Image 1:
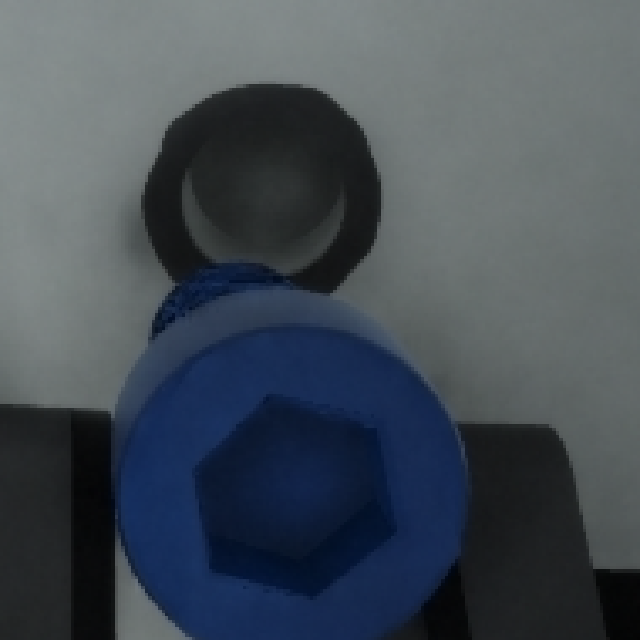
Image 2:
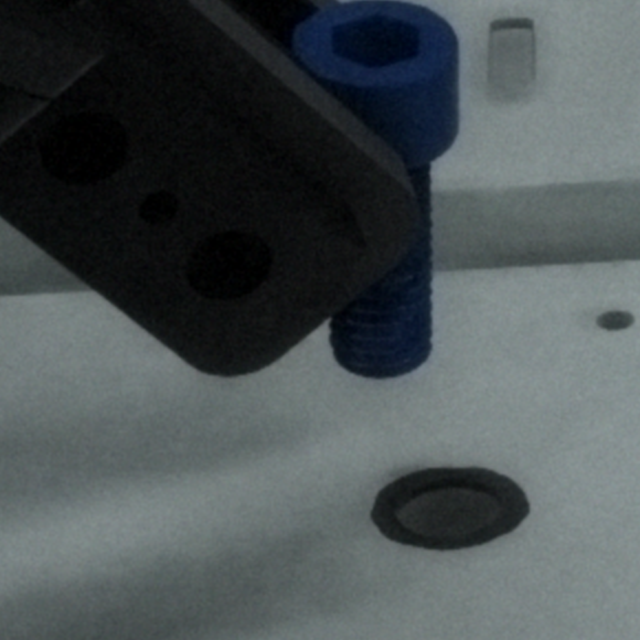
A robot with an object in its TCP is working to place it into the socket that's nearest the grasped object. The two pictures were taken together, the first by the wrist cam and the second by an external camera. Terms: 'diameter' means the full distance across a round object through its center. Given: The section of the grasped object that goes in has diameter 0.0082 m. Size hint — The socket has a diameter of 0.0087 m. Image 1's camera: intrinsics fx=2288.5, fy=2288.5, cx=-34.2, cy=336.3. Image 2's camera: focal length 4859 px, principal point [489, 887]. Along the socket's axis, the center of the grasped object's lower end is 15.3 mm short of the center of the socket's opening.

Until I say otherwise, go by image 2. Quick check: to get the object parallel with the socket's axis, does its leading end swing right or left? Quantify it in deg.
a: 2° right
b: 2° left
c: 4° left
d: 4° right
d
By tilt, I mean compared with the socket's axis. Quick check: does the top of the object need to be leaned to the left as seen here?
Yes.
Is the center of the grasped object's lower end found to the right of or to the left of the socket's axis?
Left
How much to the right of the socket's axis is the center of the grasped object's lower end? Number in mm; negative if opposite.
-4
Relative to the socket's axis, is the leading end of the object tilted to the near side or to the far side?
Far side
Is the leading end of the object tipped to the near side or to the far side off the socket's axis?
Far side
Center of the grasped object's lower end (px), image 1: [233, 343]
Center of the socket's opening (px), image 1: [262, 200]
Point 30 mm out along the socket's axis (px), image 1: [247, 326]
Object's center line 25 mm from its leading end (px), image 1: [275, 472]
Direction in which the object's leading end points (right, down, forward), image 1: [0.05, -0.19, 0.98]
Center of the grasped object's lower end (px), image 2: [380, 349]
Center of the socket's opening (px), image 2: [449, 507]
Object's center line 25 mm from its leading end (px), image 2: [375, 78]
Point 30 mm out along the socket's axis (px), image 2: [421, 180]
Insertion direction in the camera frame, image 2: [0.07, 0.80, 0.60]
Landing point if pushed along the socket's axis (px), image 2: [395, 512]
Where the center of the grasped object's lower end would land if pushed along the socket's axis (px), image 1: [243, 277]
